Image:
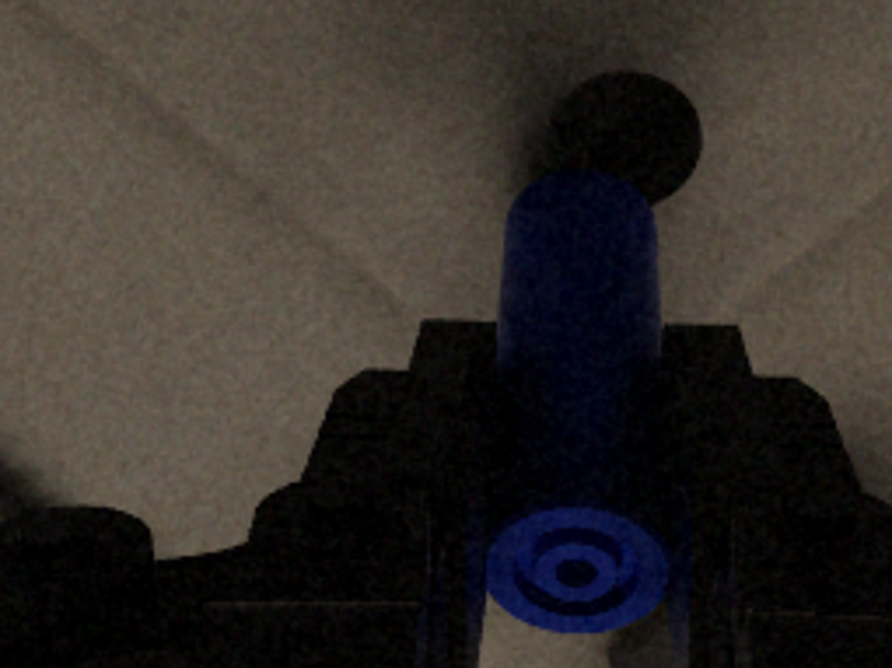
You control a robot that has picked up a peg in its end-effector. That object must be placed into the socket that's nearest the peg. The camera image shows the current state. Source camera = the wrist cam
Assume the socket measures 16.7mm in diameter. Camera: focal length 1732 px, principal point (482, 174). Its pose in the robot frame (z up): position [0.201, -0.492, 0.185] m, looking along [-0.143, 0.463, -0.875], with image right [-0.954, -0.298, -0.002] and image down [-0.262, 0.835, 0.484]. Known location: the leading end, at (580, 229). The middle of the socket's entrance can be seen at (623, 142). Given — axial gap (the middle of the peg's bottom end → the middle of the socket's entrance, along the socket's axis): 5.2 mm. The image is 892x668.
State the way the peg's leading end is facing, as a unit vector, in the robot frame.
[-0.02, -0.11, -0.99]

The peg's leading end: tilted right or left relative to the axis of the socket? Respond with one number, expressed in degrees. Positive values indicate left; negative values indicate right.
-4

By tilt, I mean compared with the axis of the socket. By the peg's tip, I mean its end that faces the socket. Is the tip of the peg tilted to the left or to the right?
The tip is tilted to the right.

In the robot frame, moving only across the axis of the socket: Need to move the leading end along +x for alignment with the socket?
no

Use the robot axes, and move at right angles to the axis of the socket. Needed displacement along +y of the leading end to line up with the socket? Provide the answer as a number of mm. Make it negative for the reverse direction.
-8.8

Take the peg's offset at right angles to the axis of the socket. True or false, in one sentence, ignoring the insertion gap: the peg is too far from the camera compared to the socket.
True, it is too far from the camera.

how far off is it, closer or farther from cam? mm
farther, 7.1 mm

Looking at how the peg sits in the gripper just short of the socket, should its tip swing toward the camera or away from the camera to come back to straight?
Its tip should swing 5° away from the camera.

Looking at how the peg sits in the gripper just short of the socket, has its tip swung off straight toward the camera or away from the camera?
Its tip has swung 5° toward the camera.

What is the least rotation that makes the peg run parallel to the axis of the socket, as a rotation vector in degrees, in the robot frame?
[6, -1, 0]
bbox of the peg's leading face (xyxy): [504, 166, 656, 289]
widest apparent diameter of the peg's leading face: 152 px
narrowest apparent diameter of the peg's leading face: 122 px
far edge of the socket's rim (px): (630, 210)
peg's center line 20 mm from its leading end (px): (579, 350)
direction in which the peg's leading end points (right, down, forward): [0.05, -0.56, 0.82]
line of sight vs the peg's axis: 36°
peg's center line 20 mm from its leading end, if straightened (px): (590, 335)
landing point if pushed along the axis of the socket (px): (578, 205)
